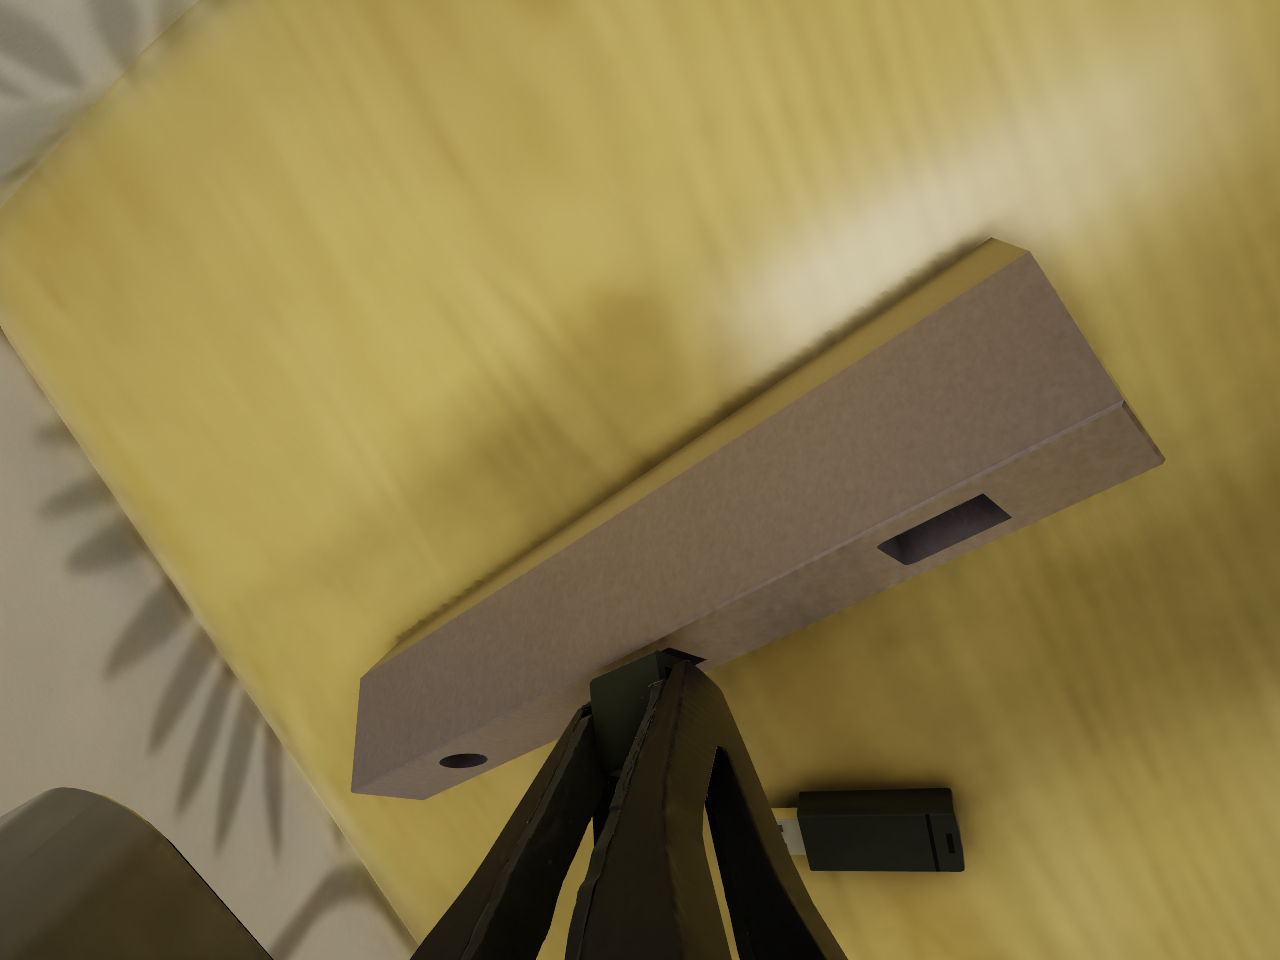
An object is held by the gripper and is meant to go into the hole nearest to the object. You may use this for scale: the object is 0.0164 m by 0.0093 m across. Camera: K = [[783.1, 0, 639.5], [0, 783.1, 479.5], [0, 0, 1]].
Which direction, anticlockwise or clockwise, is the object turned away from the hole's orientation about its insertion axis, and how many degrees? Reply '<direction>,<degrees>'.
clockwise,5

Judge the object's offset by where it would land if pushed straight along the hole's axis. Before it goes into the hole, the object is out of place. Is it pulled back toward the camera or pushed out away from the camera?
Pulled back

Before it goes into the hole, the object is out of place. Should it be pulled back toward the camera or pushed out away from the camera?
Pushed out

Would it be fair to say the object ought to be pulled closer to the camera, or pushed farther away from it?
pushed

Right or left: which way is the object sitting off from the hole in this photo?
left
